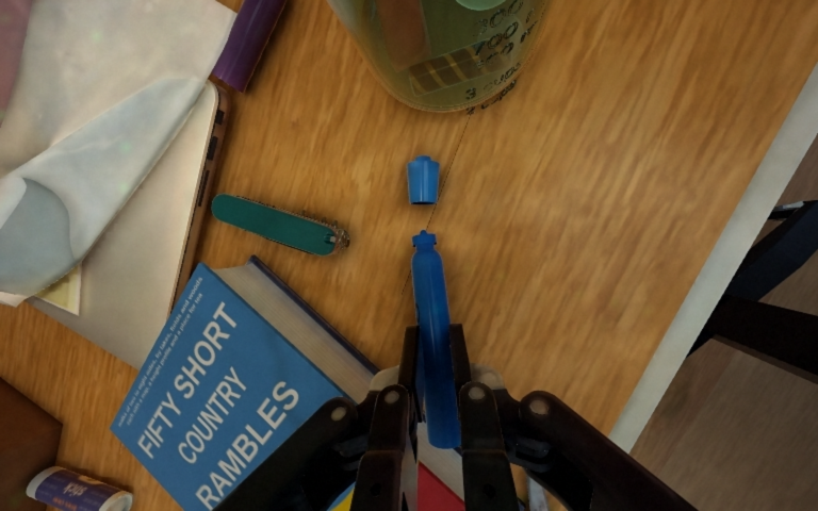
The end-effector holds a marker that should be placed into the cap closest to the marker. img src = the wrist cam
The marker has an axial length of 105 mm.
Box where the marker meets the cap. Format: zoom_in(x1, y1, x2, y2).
zoom_in(330, 180, 500, 350)
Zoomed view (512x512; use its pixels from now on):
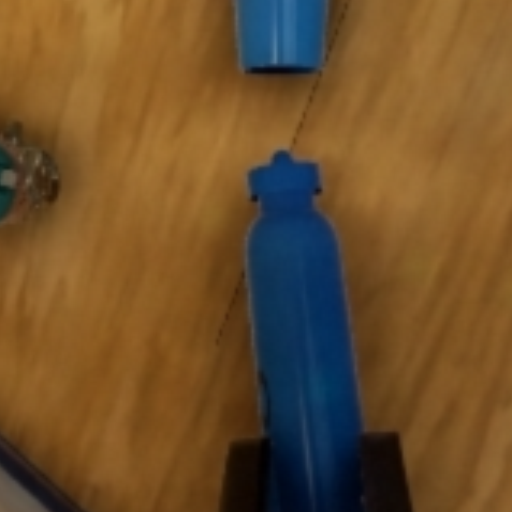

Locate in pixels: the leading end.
(280, 149)

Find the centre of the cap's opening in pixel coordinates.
(281, 70)

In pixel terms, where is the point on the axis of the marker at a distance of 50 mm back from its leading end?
(313, 434)

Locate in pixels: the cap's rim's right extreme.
(319, 70)

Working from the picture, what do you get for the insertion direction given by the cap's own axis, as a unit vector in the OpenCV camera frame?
[0.00, -1.00, -0.08]

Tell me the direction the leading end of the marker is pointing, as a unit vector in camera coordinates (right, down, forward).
[-0.11, -0.99, 0.11]

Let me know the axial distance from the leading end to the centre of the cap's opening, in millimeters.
14.8 mm

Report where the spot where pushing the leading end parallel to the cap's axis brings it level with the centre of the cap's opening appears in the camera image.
(281, 65)

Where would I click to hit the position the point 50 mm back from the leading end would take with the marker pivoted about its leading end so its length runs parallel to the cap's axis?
(280, 423)

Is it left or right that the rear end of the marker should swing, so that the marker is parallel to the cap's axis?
Left

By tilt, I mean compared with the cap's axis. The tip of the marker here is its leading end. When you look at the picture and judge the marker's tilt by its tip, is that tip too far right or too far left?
The tip is too far left.

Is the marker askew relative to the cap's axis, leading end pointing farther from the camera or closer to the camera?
Farther

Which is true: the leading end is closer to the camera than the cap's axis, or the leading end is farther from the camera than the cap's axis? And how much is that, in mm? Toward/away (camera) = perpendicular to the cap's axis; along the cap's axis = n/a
Hard to tell from this view: probably between 25.0 mm closer and 2.0 mm closer. A closer look or another angle would help.
